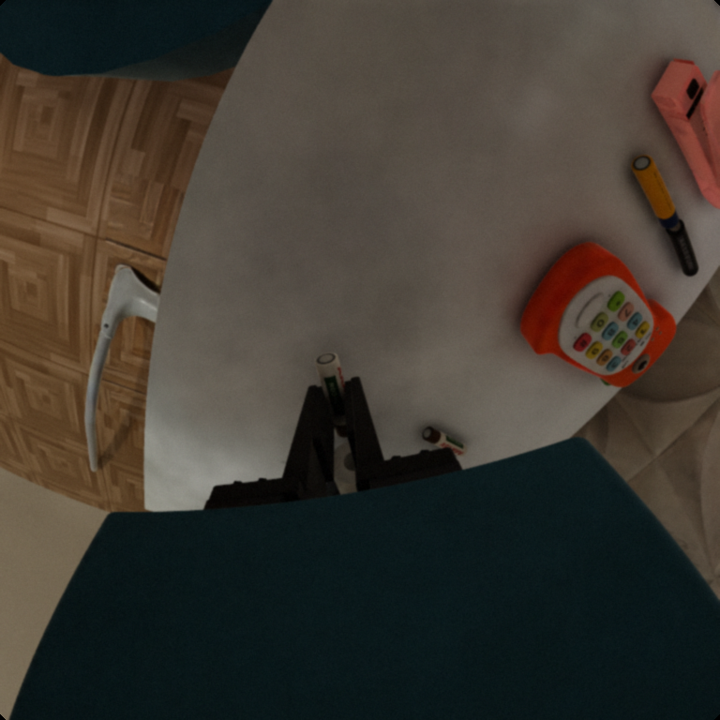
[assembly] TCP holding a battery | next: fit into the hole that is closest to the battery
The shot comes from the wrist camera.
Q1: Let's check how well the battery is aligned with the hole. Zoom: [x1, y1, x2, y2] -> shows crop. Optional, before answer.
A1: [280, 380, 420, 520]
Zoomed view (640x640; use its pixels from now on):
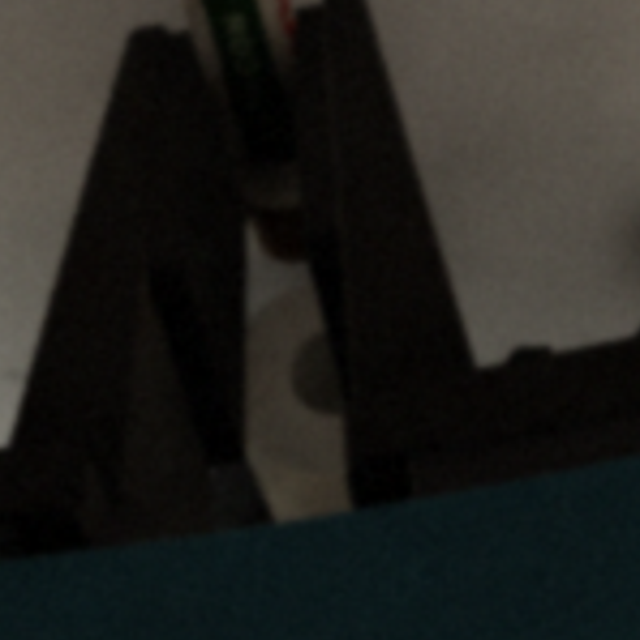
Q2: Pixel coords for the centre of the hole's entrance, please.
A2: (343, 369)
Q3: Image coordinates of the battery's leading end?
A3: (304, 240)
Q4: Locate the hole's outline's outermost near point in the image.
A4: (357, 413)
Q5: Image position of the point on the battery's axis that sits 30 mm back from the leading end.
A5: (243, 25)
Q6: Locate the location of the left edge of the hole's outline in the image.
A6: (291, 385)
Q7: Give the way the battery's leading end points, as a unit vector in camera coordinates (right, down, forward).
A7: [0.17, 0.82, 0.54]
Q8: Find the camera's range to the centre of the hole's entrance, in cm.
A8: 19.5 cm
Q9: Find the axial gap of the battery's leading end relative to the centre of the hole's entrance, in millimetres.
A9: 26.4 mm
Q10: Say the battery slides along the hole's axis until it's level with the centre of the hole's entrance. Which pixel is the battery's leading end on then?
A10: (344, 368)
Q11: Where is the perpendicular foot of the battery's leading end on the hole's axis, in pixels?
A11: (303, 241)
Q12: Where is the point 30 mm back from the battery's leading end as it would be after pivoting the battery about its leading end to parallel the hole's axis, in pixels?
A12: (246, 51)
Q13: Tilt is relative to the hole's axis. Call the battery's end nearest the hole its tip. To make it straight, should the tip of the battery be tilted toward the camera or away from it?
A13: The tip should be tilted 7° away from the camera.
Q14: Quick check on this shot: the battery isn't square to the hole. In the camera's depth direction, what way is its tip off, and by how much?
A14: Toward the camera, 7°
